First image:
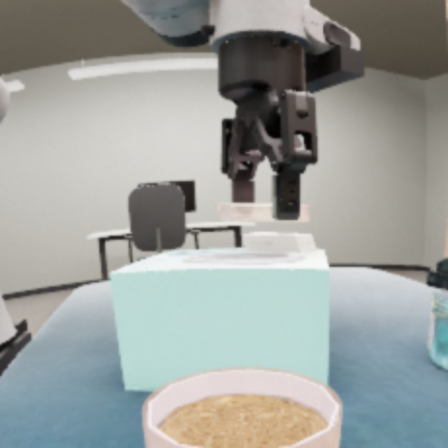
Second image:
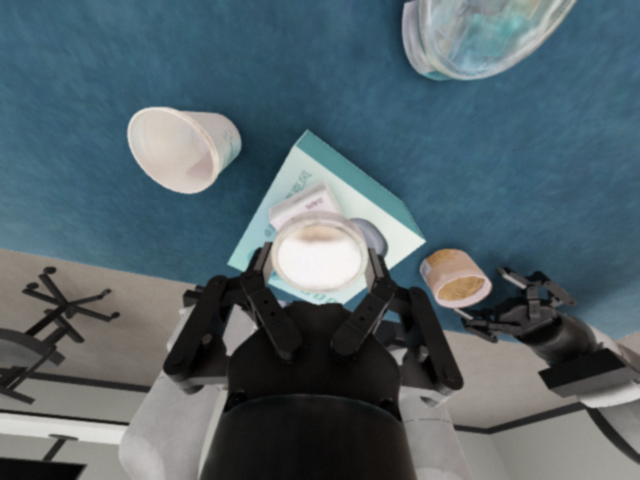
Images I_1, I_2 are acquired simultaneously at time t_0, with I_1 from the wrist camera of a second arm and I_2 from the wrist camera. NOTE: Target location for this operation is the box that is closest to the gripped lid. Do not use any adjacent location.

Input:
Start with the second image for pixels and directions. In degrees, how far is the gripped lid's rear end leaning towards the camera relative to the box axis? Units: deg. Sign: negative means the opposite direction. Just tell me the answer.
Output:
+1

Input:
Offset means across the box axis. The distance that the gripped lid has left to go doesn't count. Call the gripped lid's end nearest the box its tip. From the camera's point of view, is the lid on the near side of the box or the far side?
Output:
The near side.

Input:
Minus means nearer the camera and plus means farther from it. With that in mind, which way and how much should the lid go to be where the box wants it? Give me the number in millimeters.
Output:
+29.2 mm

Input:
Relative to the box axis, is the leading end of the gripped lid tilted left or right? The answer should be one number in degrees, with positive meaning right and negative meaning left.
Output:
-1

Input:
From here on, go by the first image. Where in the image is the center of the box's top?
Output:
(232, 255)

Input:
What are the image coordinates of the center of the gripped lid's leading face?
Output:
(262, 220)

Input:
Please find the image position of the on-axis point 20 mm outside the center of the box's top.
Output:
(232, 232)

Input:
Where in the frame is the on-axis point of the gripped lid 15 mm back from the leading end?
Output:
(262, 203)

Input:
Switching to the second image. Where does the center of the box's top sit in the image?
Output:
(319, 254)

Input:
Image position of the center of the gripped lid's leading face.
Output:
(319, 251)

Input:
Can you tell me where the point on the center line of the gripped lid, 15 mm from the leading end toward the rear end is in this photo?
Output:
(319, 262)

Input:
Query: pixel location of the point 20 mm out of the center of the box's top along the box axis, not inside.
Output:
(318, 266)

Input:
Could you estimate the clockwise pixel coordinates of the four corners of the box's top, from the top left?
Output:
(293, 144), (426, 242), (333, 313), (226, 264)

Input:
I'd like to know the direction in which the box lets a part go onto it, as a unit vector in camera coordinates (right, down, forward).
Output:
[0.04, -0.59, 0.81]

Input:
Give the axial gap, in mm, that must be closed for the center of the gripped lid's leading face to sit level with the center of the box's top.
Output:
30.4 mm

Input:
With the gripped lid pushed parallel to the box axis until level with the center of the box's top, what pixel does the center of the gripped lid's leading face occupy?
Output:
(320, 232)

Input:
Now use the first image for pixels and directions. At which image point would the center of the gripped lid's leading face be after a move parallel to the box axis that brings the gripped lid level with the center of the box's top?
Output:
(263, 253)

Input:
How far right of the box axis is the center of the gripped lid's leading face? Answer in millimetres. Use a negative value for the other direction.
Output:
+26.9

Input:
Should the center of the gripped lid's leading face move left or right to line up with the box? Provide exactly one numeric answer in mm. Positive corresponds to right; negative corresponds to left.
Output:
-26.9
